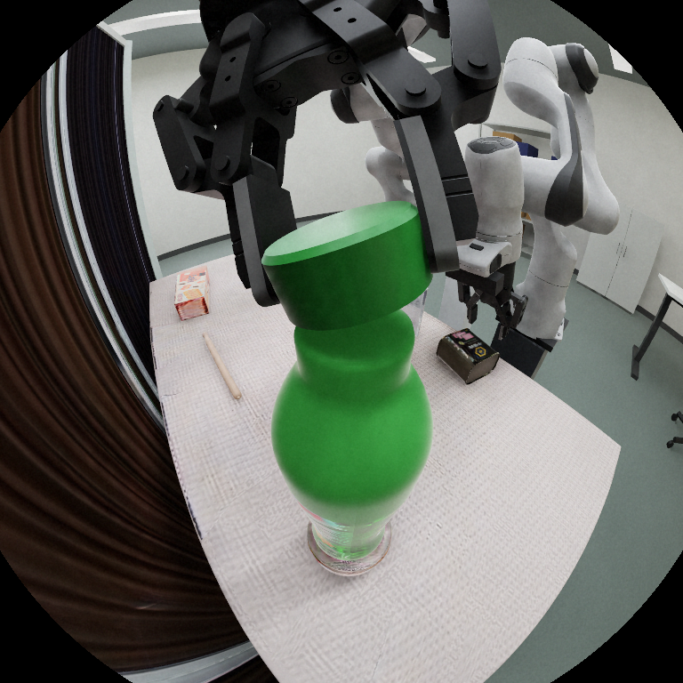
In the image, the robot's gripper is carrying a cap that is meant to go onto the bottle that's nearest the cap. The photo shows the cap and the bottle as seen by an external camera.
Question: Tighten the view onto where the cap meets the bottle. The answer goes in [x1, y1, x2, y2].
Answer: [220, 180, 420, 380]
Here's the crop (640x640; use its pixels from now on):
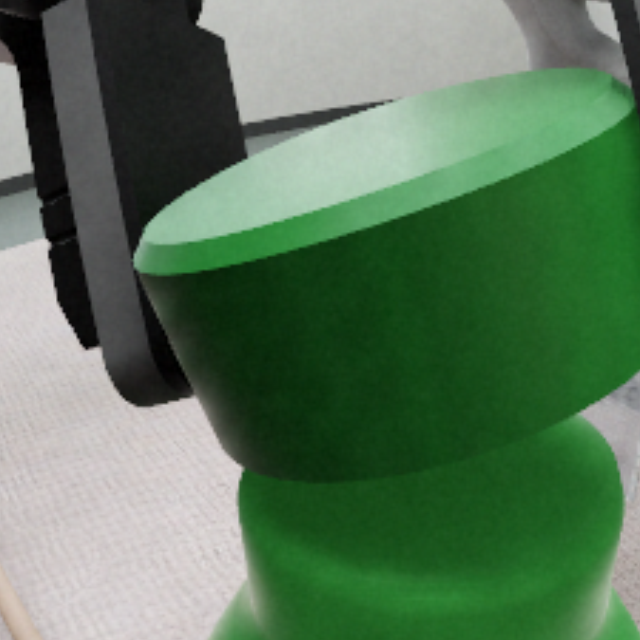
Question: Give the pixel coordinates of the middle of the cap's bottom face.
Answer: x=440, y=338
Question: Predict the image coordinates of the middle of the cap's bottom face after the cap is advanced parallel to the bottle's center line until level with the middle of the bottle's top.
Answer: x=438, y=440
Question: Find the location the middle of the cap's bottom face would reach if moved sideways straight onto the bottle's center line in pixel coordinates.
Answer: x=433, y=354
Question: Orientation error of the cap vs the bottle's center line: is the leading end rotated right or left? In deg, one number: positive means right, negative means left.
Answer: 18
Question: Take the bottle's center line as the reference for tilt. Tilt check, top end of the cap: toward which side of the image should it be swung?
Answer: Right
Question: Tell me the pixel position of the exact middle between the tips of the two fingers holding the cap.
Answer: x=430, y=271
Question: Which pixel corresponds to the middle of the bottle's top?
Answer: x=432, y=459
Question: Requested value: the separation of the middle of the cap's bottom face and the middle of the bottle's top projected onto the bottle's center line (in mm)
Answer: 10.1 mm
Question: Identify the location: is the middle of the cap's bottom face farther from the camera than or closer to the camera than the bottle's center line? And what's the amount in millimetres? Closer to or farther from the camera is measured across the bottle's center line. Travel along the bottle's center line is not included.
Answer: farther, 2.9 mm
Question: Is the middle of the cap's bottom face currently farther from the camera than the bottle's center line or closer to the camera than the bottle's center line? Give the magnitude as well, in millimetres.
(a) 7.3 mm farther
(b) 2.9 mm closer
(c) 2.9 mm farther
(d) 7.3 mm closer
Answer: c
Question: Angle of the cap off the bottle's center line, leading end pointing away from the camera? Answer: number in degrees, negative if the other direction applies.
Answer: -2
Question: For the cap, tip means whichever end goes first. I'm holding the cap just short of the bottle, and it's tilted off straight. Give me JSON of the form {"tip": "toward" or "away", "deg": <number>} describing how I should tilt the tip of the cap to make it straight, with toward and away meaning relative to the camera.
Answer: {"tip": "away", "deg": 2}
